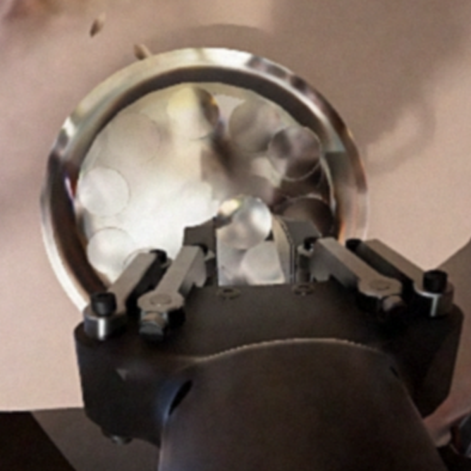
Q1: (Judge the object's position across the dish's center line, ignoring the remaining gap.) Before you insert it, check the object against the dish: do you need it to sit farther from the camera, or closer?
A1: Closer

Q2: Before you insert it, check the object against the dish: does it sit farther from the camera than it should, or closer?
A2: Farther

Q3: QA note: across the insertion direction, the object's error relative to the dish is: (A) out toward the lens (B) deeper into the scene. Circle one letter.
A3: B

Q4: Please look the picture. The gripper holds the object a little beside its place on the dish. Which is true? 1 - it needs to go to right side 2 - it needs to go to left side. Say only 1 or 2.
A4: 2
